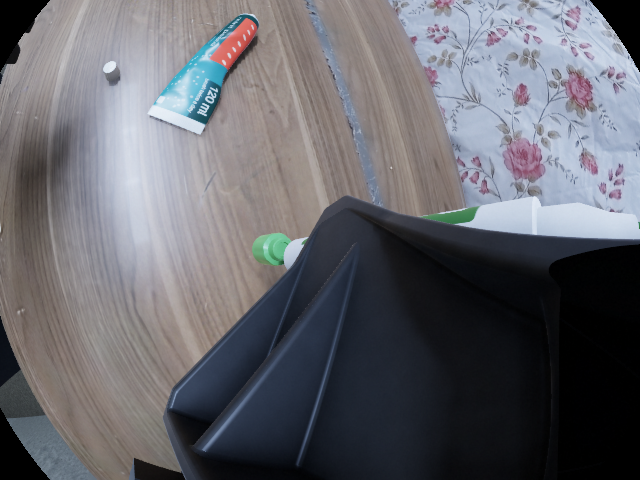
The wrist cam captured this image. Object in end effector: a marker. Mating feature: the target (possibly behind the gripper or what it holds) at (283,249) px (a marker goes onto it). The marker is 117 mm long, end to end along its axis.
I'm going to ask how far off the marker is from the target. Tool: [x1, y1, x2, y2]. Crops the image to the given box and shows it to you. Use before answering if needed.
[250, 220, 350, 320]
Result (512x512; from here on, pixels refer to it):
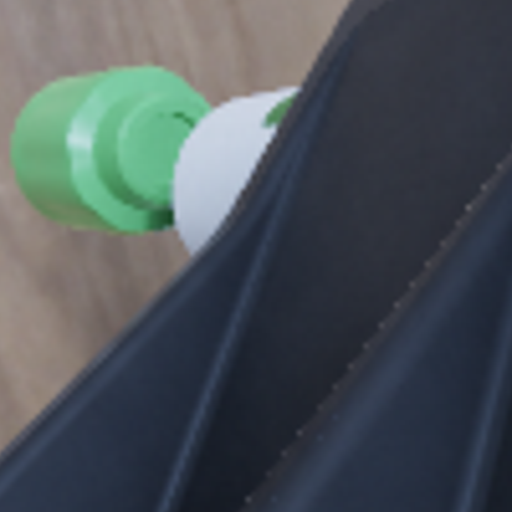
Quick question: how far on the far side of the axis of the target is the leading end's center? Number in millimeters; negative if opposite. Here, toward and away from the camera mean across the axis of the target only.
3.9
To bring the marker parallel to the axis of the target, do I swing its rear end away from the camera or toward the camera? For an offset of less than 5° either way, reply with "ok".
ok
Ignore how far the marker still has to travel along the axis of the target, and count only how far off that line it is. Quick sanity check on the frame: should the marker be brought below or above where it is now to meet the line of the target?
Above
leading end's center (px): (260, 194)
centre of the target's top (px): (171, 149)
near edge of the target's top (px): (117, 148)
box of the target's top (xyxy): [118, 93, 222, 205]
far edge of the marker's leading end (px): (345, 194)
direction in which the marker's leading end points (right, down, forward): [-0.51, 0.07, 0.85]
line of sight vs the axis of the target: 21.7°
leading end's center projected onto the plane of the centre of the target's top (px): (209, 192)
